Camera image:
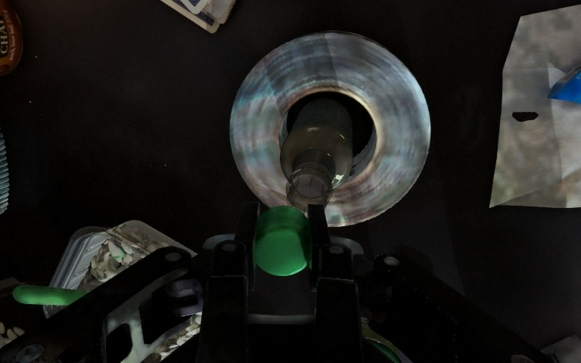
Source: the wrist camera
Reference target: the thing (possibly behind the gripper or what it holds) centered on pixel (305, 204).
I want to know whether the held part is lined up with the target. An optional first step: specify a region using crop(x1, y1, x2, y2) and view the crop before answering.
crop(220, 150, 350, 280)
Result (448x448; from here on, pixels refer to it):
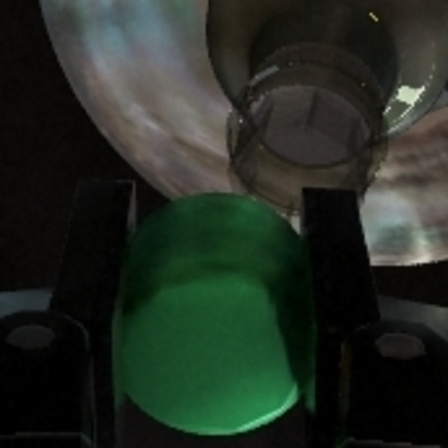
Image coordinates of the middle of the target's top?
(295, 187)
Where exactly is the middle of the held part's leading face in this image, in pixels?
(215, 274)
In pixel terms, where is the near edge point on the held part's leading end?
(237, 192)
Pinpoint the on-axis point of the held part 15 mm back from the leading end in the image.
(215, 339)
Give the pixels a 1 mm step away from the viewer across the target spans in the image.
6.1
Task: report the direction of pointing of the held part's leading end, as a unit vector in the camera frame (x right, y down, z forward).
[-0.01, -0.42, 0.91]
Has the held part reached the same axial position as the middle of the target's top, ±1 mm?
No
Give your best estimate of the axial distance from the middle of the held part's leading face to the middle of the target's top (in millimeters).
21.6 mm
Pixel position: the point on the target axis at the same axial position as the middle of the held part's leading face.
(278, 259)
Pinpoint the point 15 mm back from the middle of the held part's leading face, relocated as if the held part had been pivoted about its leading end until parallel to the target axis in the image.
(197, 334)
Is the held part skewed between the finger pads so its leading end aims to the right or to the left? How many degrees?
0°
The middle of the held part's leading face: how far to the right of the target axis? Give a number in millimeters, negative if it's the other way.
-7.5
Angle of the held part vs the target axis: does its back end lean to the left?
No
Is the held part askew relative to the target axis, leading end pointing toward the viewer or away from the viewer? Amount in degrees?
0°
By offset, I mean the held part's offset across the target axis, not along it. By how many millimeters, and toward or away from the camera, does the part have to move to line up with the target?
4.7 mm toward the camera.
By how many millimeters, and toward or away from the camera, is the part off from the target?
4.7 mm away from the camera.
